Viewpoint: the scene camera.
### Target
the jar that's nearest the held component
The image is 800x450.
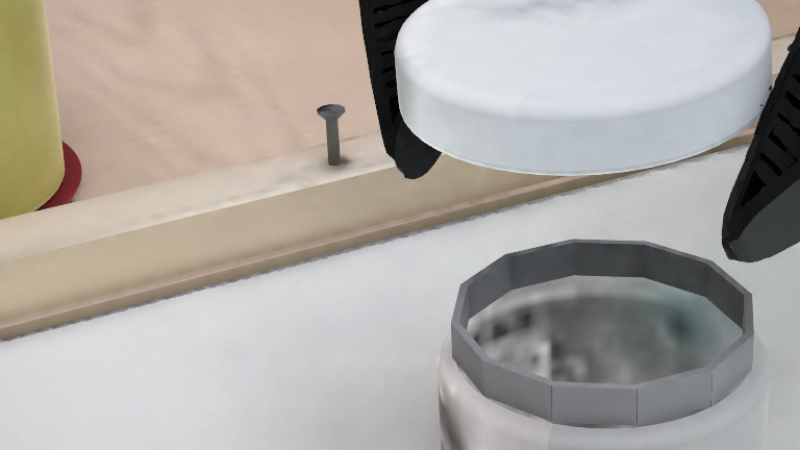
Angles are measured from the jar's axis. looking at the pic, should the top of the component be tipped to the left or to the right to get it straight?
right
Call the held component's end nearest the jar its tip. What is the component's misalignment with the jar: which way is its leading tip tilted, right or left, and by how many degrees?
Right, 2 degrees
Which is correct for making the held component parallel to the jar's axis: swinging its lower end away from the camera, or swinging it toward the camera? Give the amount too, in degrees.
3° toward
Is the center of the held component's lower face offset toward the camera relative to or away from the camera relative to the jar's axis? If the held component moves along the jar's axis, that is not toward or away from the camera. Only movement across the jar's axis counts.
toward
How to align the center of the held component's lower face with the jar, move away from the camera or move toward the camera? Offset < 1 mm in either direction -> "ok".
away
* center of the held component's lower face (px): (582, 88)
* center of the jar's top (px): (602, 308)
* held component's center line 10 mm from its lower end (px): (580, 30)
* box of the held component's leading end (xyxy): [399, 14, 771, 176]
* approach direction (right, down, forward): [0.04, 0.89, 0.45]
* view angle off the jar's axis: 60°
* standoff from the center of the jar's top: 43.8 mm
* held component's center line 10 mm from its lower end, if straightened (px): (583, 29)
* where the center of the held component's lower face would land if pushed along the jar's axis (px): (582, 323)
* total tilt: 4°
